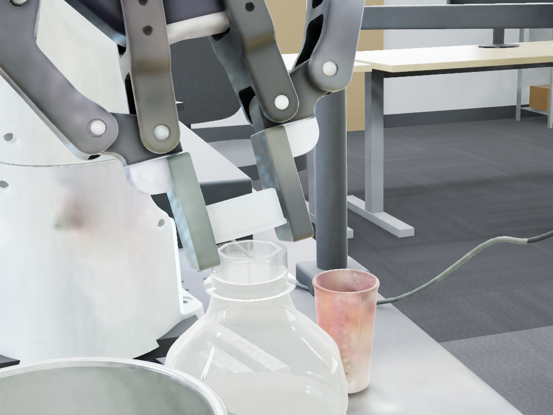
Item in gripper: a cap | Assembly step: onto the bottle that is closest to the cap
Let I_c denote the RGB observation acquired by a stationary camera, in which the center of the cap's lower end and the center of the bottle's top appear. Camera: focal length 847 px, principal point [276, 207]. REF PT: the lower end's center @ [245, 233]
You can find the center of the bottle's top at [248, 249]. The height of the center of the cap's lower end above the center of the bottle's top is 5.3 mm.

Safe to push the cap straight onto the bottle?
Not yet. Swing the cap's back end 13° right and 13° to the near side, pivoting on its lower end. Then slide it straight on.
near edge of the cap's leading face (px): [243, 236]
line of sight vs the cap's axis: 87°
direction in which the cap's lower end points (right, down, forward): [0.27, 0.96, 0.03]
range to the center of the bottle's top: 27.7 cm
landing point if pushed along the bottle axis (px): [246, 249]
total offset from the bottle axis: 0.8 mm
